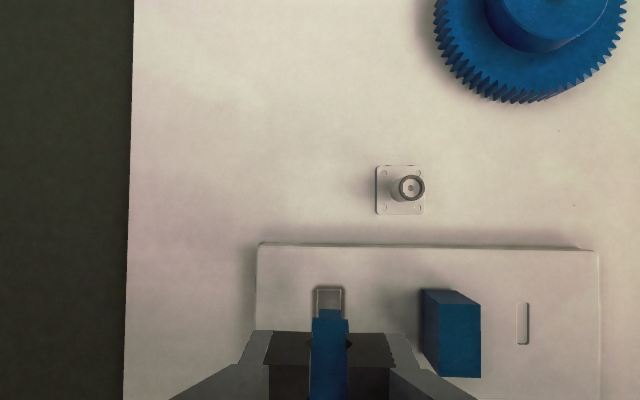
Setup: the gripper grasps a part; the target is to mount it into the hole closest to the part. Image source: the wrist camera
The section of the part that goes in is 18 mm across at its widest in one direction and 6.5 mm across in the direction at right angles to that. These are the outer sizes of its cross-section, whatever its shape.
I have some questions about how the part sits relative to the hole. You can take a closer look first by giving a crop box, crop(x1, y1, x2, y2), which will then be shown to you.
crop(210, 210, 400, 400)
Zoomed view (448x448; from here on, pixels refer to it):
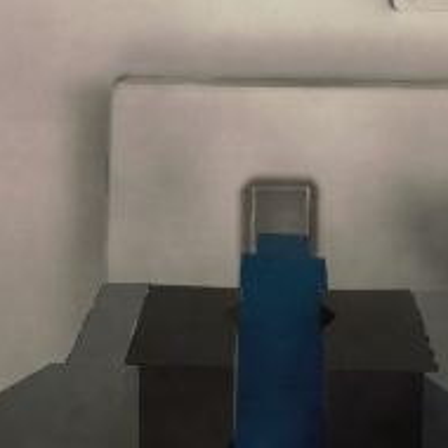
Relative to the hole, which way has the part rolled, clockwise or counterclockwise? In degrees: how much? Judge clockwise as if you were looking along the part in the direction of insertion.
0 degrees
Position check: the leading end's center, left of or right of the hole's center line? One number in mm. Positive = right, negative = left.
0
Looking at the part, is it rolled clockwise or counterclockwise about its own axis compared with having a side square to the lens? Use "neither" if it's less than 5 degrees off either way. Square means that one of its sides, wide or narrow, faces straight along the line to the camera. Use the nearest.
neither
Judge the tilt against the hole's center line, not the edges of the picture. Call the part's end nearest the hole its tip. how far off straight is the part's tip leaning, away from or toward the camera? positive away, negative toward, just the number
-7°
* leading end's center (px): [282, 302]
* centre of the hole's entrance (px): [280, 256]
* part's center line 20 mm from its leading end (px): [282, 408]
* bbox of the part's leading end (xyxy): [256, 232, 309, 371]
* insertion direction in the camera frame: [0.02, 0.02, 1.00]
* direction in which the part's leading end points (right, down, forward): [0.03, -0.10, 0.99]
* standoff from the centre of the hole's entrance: 17 mm
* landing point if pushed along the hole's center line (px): [281, 257]
